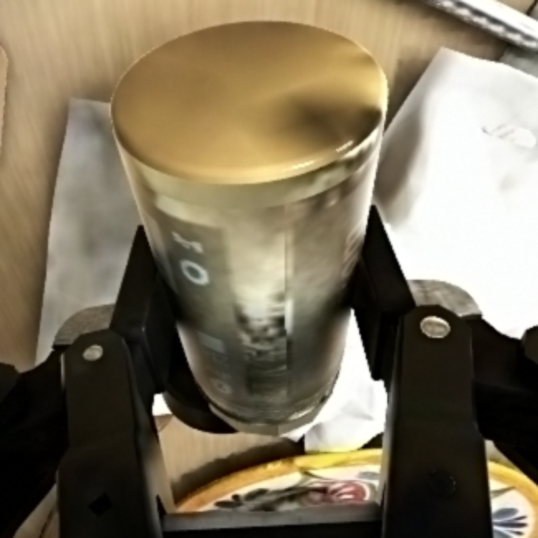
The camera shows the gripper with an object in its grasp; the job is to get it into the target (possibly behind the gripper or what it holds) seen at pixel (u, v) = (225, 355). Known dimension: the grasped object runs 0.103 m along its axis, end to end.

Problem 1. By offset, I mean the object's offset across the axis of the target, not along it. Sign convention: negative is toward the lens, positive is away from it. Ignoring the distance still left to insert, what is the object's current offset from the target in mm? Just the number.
-17

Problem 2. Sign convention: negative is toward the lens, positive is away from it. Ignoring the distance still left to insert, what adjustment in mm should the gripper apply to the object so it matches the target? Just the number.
17

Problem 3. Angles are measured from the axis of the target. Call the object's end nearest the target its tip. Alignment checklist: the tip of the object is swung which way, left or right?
right

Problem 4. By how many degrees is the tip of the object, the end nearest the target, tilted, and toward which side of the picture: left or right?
3.8° to the right

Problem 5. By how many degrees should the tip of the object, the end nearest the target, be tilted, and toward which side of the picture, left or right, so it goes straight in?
3.8° to the left

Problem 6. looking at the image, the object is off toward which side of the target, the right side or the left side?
the right side

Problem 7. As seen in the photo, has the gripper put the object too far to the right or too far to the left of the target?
It has put it too far to the right.

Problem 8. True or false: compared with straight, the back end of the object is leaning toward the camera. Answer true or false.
true

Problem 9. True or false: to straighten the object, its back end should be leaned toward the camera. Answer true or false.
false

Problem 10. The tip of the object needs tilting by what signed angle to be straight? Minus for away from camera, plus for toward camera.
+12.8°
